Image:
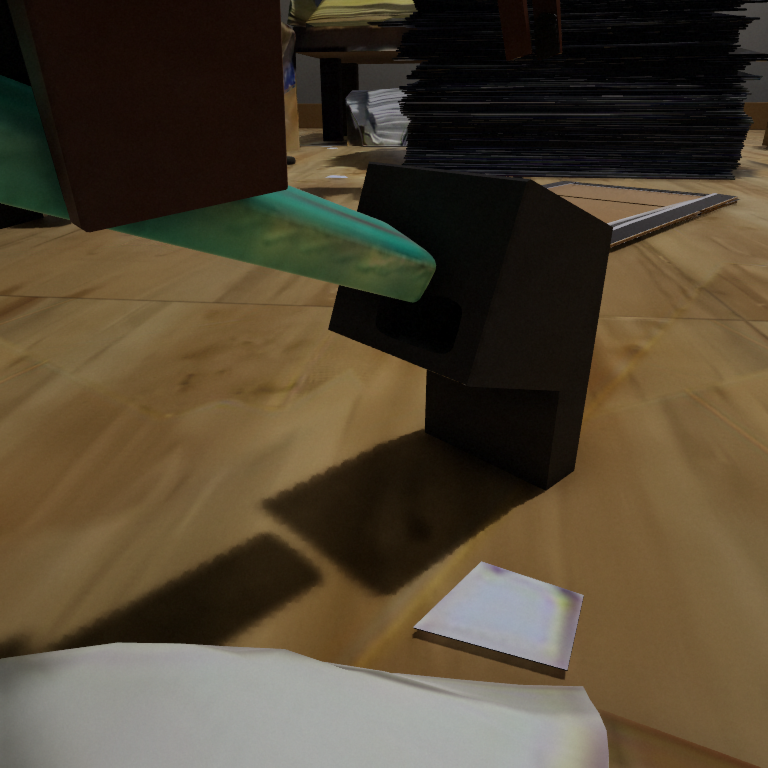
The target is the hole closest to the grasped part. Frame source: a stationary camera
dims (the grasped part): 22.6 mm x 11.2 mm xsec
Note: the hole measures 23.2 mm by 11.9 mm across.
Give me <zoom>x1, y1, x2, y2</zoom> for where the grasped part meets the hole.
<zoom>210, 70, 560, 420</zoom>
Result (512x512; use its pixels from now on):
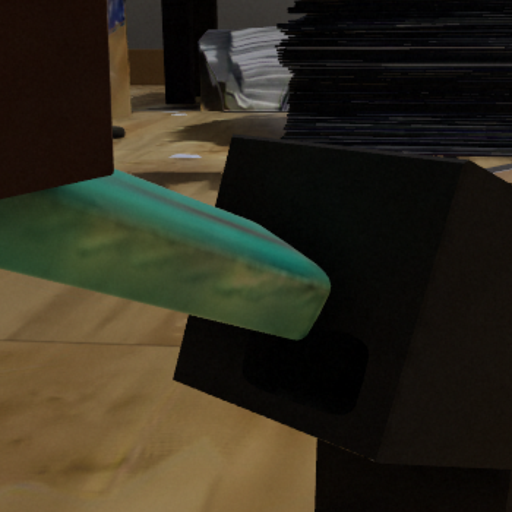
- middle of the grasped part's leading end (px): (276, 280)
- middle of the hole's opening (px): (301, 362)
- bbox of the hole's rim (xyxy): [242, 314, 368, 414]
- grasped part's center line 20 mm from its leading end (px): (177, 249)
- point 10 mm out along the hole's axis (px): (256, 354)
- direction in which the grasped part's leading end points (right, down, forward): [0.66, 0.05, 0.75]
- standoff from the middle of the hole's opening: 3.2 mm
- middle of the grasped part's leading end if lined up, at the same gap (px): (287, 359)
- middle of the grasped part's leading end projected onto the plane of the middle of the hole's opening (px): (290, 284)
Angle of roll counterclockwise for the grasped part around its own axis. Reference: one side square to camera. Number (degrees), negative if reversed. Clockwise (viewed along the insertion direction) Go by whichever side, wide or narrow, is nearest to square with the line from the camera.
-15
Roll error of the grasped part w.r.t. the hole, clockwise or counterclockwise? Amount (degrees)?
17° clockwise
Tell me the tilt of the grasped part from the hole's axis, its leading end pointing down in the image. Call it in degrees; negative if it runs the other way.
1
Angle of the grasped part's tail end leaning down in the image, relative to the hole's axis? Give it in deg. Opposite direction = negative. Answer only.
-1
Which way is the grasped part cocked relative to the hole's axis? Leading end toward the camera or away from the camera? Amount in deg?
1° away
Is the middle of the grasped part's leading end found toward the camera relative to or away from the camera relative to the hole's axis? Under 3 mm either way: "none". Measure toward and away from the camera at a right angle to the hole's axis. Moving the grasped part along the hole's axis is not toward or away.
away
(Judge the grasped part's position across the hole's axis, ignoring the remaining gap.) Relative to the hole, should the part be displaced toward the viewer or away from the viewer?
Toward the viewer
